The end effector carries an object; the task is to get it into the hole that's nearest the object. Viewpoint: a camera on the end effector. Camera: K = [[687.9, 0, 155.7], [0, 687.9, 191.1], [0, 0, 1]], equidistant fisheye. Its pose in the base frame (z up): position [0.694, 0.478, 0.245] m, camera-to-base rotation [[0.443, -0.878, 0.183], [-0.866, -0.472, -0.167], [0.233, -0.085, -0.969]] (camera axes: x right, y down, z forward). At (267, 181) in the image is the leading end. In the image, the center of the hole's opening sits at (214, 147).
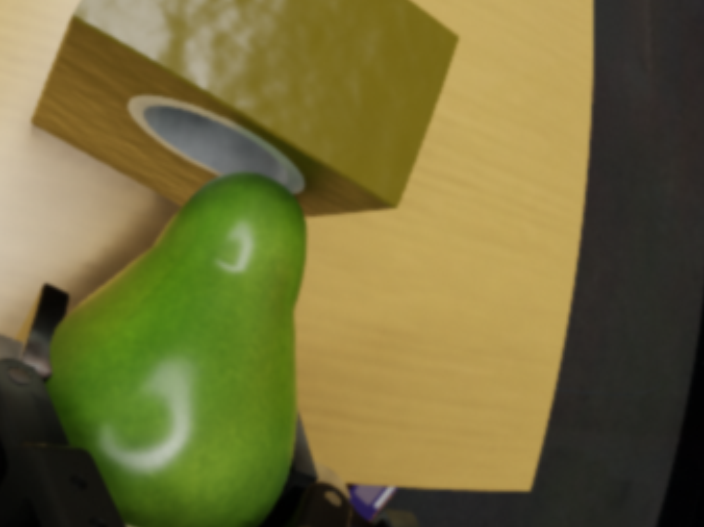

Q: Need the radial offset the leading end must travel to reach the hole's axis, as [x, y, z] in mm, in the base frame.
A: [0.0, 15.9, 0.8]
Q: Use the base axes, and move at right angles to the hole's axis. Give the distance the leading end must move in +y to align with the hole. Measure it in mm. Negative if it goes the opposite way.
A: 16
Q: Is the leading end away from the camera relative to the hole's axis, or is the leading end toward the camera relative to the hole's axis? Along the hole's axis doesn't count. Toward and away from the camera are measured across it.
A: away
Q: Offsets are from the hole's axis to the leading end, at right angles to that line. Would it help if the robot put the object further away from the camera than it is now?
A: No
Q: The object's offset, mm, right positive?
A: 15 mm
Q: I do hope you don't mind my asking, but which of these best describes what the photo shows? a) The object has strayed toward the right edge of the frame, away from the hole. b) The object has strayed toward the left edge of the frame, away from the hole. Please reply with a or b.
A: a
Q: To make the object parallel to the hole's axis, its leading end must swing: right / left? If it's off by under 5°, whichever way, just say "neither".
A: neither
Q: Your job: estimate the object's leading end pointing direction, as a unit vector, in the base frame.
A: [1.00, 0.01, -0.02]
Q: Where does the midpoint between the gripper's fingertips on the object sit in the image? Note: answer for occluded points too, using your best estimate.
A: (154, 361)
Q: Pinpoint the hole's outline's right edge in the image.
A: (287, 182)
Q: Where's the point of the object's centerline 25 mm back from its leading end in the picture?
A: (226, 272)
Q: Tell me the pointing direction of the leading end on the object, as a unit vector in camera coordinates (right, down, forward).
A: [0.43, -0.88, 0.20]
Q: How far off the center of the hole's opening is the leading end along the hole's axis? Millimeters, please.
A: 0 mm
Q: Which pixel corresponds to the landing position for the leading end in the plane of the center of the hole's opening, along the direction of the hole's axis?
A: (268, 179)
